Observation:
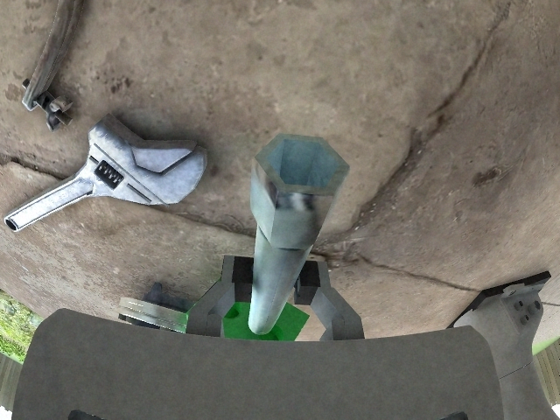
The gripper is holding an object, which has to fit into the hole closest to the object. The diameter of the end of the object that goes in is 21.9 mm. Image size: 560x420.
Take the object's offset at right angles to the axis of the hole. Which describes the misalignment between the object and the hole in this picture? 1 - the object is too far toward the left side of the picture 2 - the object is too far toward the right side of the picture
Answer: 1
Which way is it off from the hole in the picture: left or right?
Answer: Left
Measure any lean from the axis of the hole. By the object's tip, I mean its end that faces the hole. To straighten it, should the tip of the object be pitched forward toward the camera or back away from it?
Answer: The tip should be pitched forward toward the camera.
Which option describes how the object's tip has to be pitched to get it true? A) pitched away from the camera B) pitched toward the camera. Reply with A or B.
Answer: B
